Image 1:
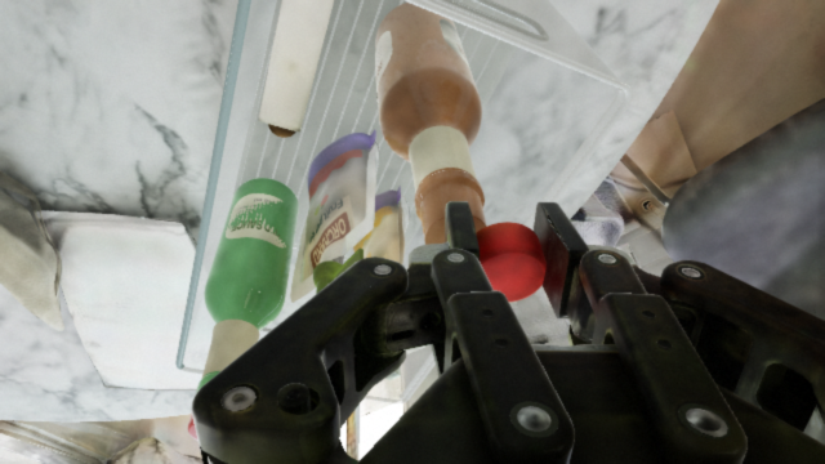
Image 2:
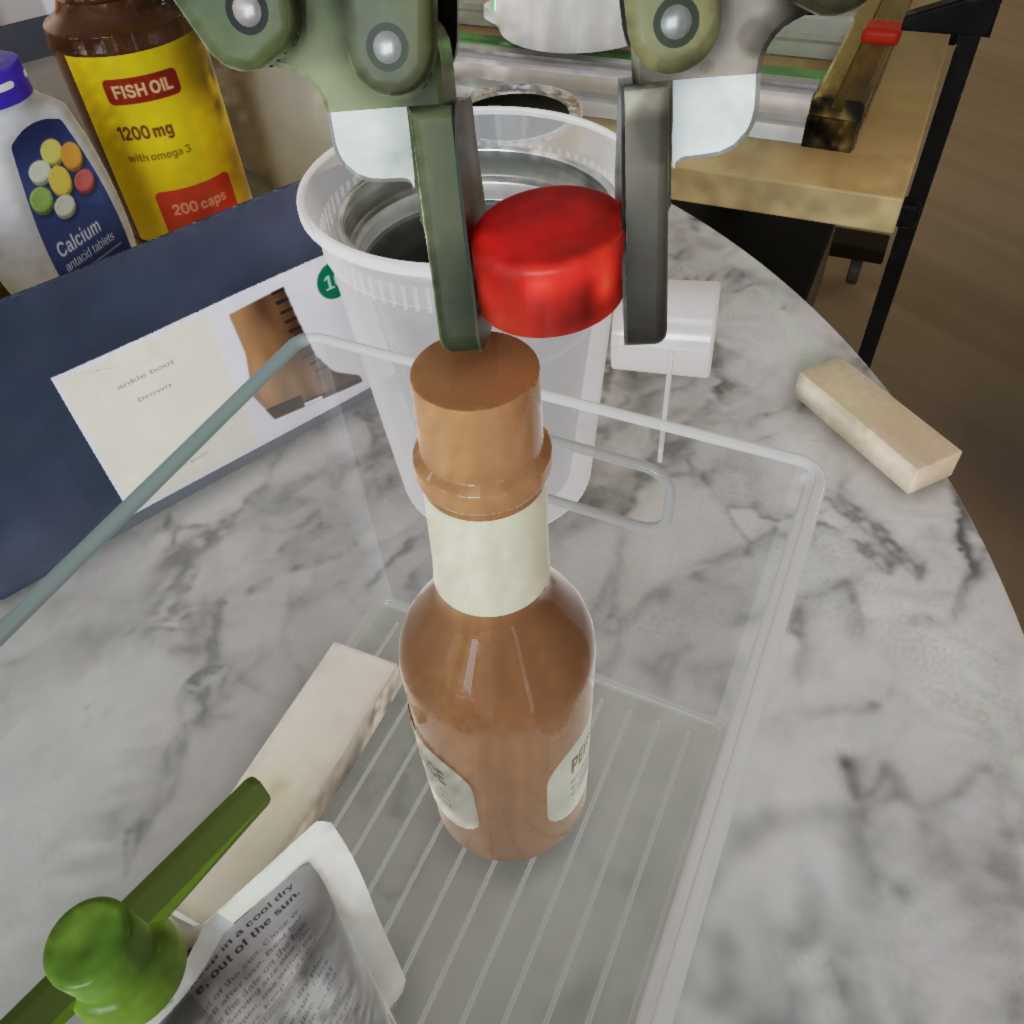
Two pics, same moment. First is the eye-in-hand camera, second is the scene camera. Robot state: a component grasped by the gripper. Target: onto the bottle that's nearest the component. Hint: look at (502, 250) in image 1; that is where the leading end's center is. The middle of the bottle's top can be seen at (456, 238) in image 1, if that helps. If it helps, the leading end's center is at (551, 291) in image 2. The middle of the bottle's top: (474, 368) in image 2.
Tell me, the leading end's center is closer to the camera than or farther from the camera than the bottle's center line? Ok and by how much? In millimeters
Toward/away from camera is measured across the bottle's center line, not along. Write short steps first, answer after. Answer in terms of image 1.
Image 1: leading end at (502, 250), bottle at (456, 238)
Image 2: leading end at (551, 291), bottle at (474, 368)
Let g be the gap along the axis, d the offset away from image 1's camera, and s the offset to the right in image 1
s ≈ 14.1 mm
In image 1 it looks 6.5 mm out along the axis: 0.69 g + 0.72 d - 0.04 s = 6.5
In image 2 it looks 11.0 mm out along the axis: 0.79 g - 0.6 d + 0.06 s = 11.0
Solving: g = 11.8 mm, d = -1.5 mm
=> 1.5 mm closer

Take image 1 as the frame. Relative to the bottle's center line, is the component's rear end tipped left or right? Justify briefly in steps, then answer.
Leading end at (502, 250)
10 mm back along its center line: (505, 272)
If it were straight, that would be at (508, 272)
The difference has a component of 2.2 px left
At about 3.22 px/mm, that's 2.2 / 3.22 = 0.7 mm
Its rear end leans asin(0.7 / 10) = 4° that way, so its leading end points right
=> Left

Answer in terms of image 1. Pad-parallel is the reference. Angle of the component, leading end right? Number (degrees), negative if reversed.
+1

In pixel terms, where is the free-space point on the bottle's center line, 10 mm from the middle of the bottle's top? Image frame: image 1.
(460, 258)

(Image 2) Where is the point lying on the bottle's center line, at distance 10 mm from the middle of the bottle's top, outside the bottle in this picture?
(468, 318)

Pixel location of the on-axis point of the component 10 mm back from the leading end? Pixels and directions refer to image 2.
(545, 235)

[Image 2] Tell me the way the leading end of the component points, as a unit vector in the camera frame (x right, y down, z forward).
[0.12, 0.66, 0.74]

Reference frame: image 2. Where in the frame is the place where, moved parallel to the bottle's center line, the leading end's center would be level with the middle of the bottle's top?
(552, 350)

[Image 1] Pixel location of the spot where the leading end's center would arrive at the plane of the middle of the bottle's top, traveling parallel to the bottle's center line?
(495, 226)

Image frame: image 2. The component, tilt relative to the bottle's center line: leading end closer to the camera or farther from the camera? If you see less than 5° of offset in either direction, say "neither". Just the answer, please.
neither

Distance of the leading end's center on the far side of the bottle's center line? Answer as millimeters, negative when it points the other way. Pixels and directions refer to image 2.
+3.7

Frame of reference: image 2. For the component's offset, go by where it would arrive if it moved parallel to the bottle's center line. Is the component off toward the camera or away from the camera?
away from the camera
